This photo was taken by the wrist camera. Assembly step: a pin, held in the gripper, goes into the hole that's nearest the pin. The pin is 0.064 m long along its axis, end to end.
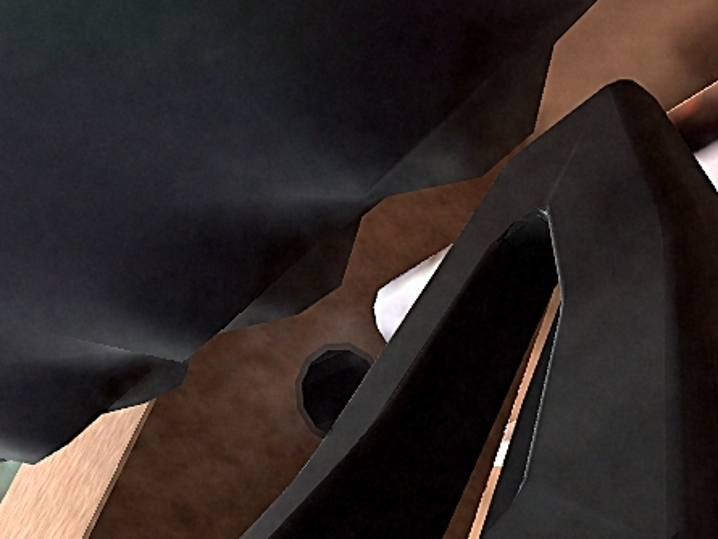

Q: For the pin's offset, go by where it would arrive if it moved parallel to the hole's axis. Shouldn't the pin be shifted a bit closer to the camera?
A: Yes
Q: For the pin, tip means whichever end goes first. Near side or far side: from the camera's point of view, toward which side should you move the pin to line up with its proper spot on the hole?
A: Near side
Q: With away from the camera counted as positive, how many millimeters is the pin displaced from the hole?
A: 5.2 mm
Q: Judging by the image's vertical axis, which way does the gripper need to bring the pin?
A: Down
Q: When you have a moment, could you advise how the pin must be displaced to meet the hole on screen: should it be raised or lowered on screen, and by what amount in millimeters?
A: Lowered, 3.9 mm
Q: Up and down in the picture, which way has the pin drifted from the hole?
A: Up
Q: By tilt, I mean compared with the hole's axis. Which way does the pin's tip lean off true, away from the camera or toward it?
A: Toward
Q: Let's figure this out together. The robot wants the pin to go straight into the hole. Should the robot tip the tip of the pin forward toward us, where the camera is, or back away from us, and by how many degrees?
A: Back away from us, 14 degrees.
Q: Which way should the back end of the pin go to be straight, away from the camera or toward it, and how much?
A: Toward the camera, 14 degrees.
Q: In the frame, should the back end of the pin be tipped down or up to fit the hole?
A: down
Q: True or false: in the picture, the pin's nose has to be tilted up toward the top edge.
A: True
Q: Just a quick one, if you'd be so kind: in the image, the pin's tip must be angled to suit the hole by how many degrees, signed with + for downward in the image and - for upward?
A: -5°
